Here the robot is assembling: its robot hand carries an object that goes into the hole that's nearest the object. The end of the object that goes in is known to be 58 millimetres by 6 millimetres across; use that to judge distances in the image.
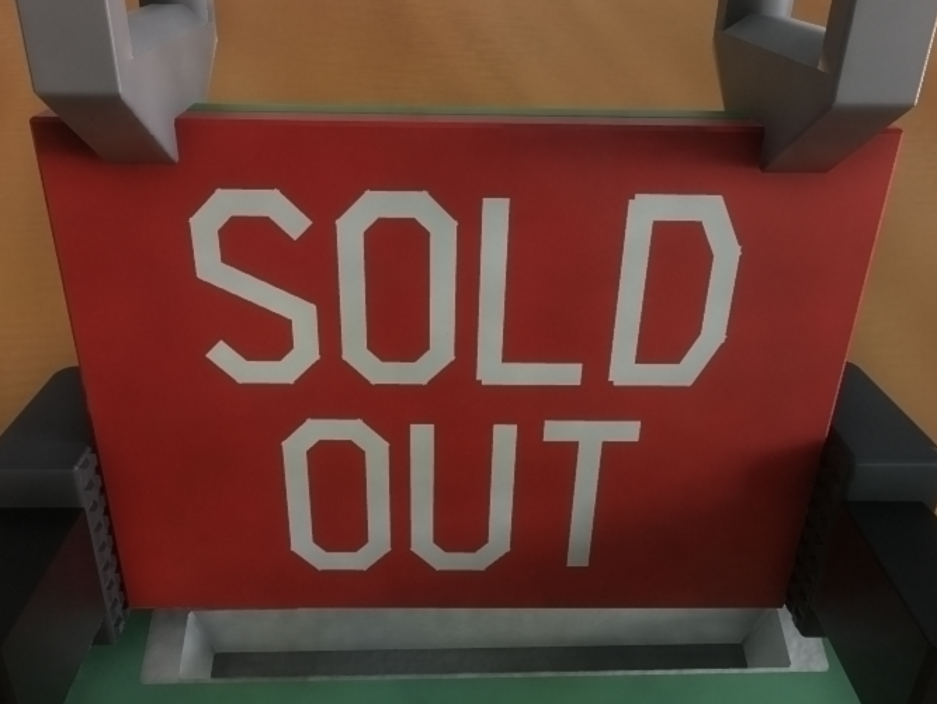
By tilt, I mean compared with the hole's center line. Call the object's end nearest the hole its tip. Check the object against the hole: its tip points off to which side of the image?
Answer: Right
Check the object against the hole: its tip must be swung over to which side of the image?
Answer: Left
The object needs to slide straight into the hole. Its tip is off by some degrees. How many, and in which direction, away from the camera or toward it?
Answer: 26 degrees, toward the camera.
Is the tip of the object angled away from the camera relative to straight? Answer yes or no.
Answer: no
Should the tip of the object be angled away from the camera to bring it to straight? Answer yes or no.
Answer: yes
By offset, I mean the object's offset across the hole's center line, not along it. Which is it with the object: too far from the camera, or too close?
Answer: Too far from the camera, 1.4 mm.
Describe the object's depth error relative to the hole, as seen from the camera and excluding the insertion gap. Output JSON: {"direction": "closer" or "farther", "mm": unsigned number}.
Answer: {"direction": "farther", "mm": 1.4}
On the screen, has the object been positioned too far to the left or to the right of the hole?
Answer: It has been positioned too far to the left.
